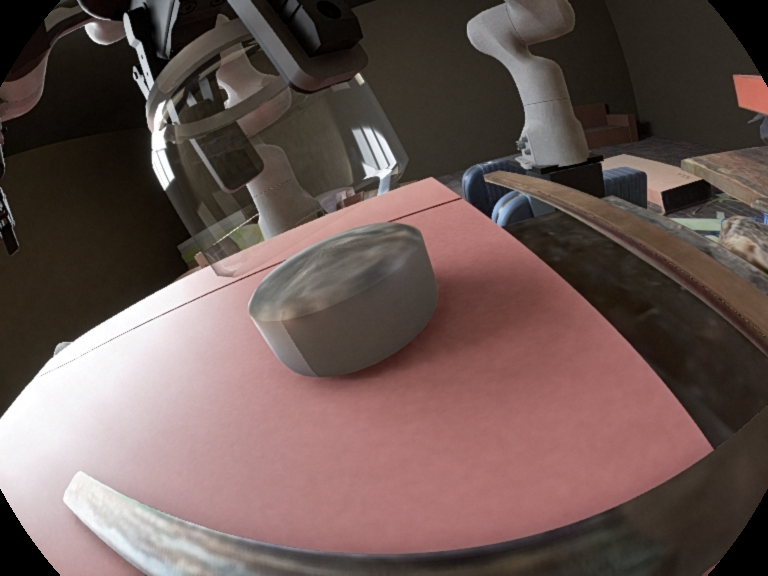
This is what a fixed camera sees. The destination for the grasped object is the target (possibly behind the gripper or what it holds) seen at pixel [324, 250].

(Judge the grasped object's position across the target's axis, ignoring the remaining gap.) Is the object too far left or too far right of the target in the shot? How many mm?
Right, 1 mm
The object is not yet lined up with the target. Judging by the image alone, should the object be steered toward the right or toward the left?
Toward the left
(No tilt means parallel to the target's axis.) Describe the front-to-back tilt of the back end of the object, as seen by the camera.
Leaning away from the camera
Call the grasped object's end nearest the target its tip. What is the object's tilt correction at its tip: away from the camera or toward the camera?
The tip needs 4° away from the camera.
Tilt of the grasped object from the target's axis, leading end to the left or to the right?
right
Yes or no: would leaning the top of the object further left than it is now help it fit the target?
no
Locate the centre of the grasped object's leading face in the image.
(314, 220)
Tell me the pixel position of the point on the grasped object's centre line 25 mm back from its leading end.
(278, 159)
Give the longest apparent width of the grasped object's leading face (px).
208 px
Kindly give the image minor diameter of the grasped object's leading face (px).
19 px
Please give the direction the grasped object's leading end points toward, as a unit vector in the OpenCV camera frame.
[0.46, 0.80, 0.39]
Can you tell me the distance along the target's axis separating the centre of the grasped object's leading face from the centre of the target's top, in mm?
12 mm
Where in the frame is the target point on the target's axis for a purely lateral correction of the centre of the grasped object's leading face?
(311, 221)
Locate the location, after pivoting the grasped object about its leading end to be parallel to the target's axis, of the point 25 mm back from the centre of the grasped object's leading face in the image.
(286, 154)
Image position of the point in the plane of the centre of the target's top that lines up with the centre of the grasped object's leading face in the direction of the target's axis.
(328, 249)
